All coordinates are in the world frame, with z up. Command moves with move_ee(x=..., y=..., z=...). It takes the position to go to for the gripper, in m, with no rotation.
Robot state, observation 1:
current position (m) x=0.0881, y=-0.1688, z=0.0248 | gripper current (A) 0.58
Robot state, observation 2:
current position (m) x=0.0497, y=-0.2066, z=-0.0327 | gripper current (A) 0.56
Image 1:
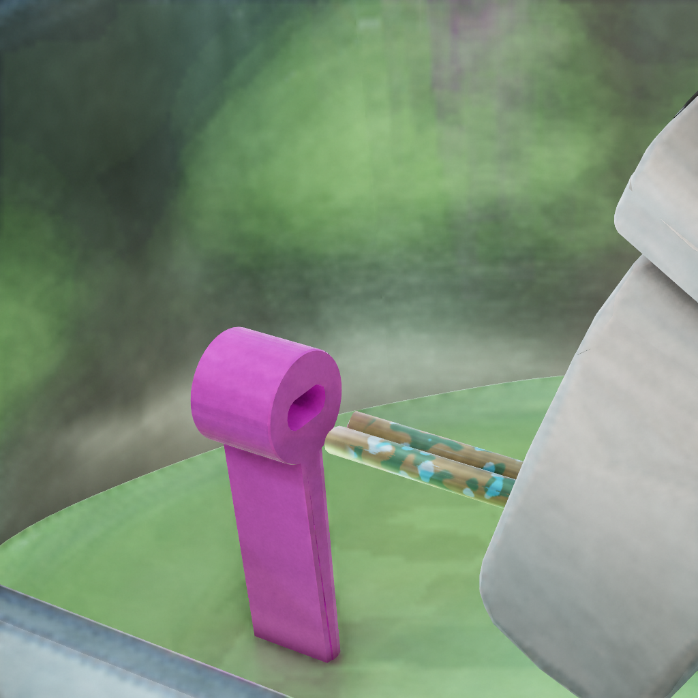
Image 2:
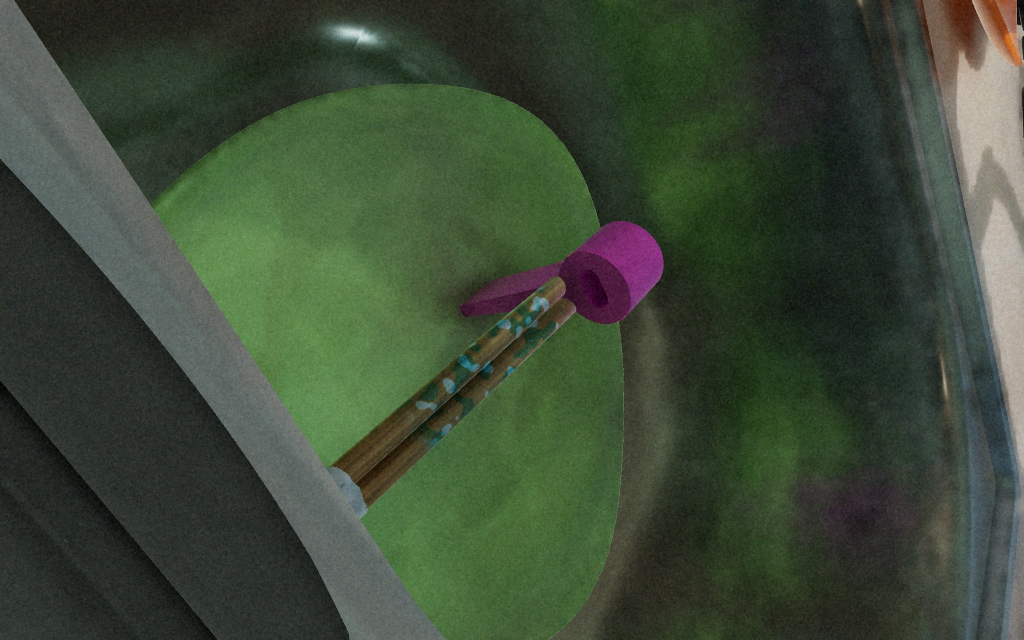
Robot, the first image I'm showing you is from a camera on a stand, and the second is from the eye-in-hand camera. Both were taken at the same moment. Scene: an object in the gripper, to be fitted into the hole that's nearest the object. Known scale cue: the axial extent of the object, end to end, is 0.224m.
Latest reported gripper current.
0.56 A
